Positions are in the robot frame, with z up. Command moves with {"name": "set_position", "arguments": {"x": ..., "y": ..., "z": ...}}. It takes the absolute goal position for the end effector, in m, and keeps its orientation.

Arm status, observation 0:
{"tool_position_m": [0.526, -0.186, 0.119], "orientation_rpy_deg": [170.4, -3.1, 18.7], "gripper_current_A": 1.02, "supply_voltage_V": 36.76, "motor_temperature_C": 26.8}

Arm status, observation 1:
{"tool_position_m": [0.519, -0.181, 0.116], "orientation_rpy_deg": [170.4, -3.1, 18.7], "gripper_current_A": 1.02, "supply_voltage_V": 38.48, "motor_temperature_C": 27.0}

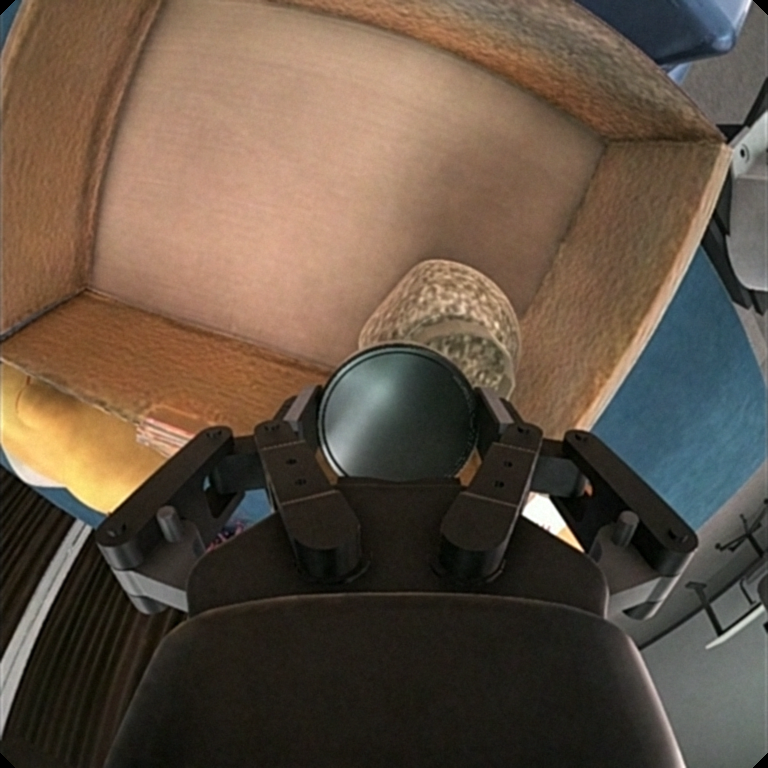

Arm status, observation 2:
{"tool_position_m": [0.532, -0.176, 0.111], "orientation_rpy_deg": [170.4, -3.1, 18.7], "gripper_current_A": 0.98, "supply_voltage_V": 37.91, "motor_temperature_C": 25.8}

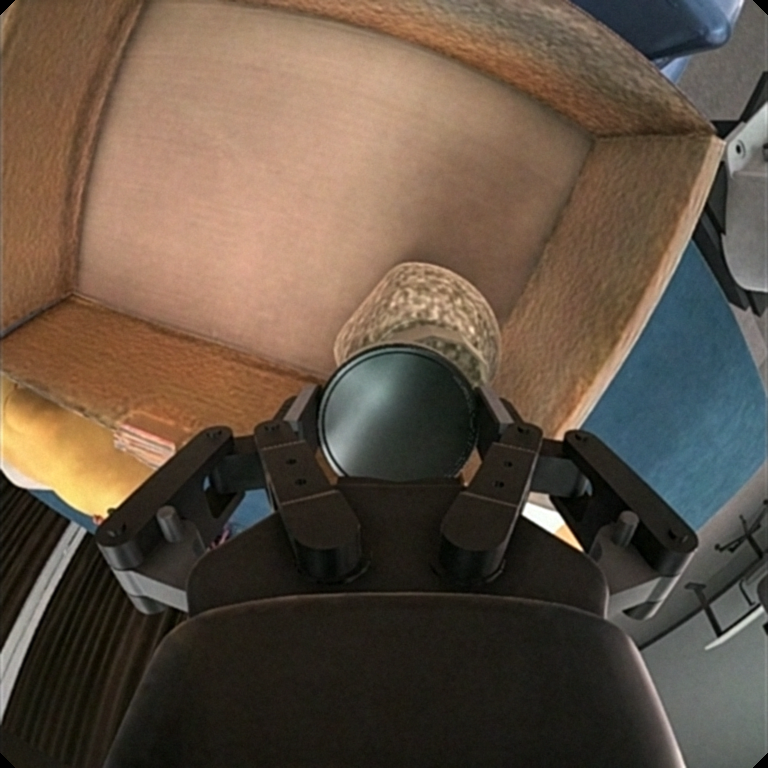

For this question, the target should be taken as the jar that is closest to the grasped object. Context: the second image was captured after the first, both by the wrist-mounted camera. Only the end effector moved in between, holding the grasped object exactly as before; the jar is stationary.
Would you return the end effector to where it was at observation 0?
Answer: {"name": "set_position", "arguments": {"x": 0.526, "y": -0.186, "z": 0.119}}
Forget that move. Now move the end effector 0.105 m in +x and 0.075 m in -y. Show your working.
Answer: Now at [0.532, -0.176, 0.111]
Move by [0.105, -0.075, 0.000]
x: 0.532 + 0.105 = 0.637
y: -0.176 - 0.075 = -0.251
z: 0.111 + 0.000 = 0.111
So: {"name": "set_position", "arguments": {"x": 0.637, "y": -0.251, "z": 0.111}}
